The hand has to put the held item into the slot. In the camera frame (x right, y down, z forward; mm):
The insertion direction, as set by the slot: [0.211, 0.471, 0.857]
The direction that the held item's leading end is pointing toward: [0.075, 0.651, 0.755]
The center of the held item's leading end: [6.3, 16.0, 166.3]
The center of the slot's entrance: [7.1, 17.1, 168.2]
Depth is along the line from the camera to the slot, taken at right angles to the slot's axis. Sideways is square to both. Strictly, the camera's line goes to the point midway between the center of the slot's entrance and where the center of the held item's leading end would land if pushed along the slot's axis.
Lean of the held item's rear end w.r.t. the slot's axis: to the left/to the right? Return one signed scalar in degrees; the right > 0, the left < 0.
11.5
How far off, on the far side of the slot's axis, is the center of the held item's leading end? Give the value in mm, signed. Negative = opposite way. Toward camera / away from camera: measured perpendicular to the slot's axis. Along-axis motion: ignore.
0
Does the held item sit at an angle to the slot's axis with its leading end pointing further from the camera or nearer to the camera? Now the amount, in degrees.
Nearer, 8.4°
